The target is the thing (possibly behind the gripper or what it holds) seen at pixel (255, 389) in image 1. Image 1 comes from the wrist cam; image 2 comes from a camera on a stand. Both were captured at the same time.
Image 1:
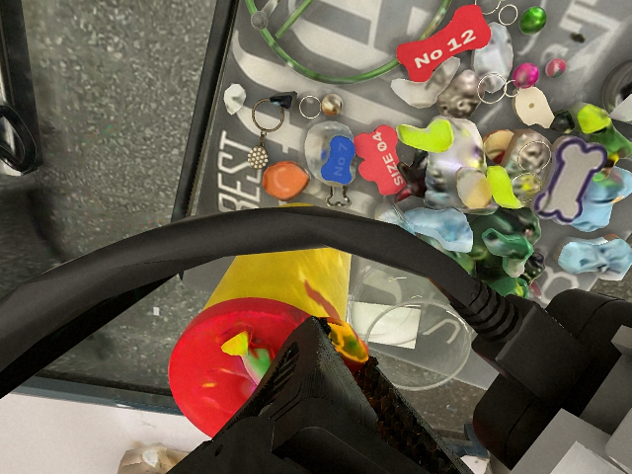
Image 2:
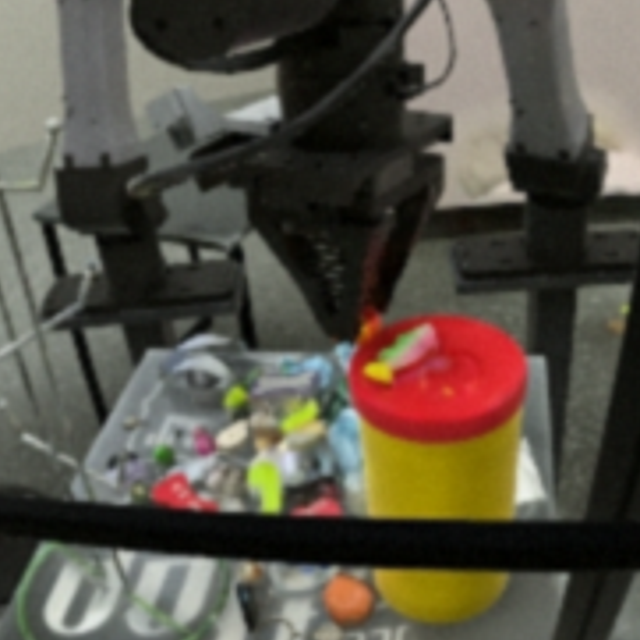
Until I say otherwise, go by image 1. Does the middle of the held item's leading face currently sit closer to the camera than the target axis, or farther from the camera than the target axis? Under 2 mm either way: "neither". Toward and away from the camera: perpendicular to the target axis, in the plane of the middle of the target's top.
Closer

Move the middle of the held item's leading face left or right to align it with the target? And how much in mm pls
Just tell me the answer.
30.2 mm left
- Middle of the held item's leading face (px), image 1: (332, 343)
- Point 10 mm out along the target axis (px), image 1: (250, 405)
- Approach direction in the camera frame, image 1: [0.09, -0.40, 0.91]
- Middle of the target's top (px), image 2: (437, 363)
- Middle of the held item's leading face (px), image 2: (355, 328)
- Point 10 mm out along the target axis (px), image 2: (437, 346)
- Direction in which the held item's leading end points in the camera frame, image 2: [0.05, 0.82, 0.57]
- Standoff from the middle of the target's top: 3.8 mm
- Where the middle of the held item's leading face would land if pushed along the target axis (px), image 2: (356, 334)
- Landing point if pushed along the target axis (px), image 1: (332, 337)

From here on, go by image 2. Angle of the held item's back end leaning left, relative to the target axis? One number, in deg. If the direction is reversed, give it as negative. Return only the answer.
0

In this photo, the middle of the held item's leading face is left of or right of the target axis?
Left

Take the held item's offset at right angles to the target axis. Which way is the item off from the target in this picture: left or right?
left
